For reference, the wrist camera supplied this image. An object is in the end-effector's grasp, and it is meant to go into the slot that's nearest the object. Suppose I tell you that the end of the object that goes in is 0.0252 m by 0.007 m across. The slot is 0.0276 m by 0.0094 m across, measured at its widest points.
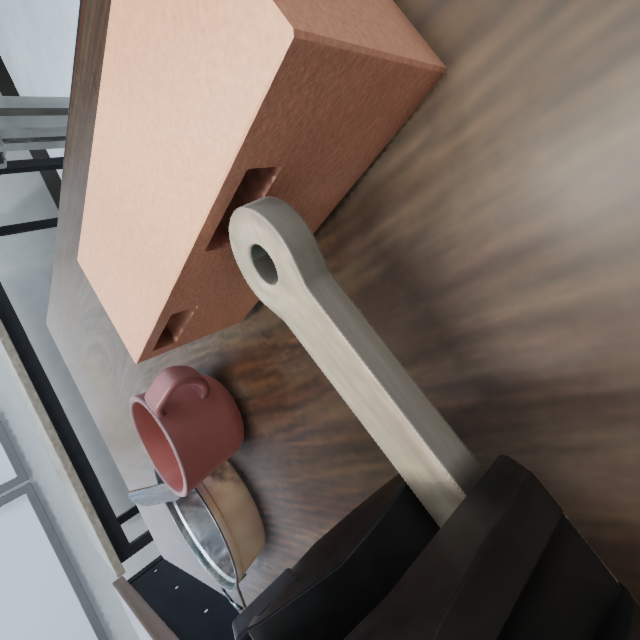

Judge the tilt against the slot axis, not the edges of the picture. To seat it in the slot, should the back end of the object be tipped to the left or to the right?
left

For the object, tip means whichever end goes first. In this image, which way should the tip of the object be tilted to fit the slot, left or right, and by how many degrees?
Right, 4 degrees

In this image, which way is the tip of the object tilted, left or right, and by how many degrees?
Left, 4 degrees

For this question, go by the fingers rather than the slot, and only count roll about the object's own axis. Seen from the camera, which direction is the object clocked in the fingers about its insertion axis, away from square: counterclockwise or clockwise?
clockwise

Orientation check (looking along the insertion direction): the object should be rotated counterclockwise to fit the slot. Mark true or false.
False

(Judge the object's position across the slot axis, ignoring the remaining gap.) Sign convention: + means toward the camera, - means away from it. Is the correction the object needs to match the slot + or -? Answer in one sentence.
The correction is -.
